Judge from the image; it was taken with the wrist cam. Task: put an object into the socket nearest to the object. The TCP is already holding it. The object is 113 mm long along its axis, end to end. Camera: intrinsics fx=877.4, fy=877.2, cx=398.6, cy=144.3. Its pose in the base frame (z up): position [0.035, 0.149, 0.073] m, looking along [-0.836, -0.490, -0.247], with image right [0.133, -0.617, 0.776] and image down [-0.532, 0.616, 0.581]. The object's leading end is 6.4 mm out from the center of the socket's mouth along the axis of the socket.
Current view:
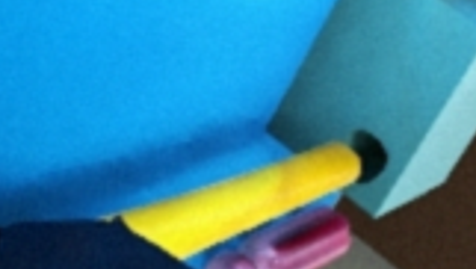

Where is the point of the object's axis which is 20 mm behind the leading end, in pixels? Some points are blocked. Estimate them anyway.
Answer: (280, 186)
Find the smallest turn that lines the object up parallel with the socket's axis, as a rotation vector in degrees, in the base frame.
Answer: [4, -3, -9]
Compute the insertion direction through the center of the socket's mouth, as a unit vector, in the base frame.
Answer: [-0.63, -0.78, 0.00]
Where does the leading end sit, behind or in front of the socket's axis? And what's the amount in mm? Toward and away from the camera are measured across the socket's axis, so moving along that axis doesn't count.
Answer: 0 mm
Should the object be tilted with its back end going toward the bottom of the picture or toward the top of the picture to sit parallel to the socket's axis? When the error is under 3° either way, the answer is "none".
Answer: none
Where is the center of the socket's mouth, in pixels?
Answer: (361, 156)
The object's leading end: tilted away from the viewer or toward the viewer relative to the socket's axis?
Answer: toward
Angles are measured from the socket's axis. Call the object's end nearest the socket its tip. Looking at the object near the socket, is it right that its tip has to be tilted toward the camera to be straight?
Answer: No
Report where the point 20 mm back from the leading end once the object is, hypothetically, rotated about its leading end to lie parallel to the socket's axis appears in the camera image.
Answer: (295, 178)
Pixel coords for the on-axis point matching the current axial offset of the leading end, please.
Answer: (347, 161)
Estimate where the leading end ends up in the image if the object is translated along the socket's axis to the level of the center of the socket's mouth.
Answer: (361, 155)
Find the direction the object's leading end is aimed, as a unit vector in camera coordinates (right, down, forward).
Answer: [0.54, -0.21, 0.82]
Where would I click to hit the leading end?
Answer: (347, 160)
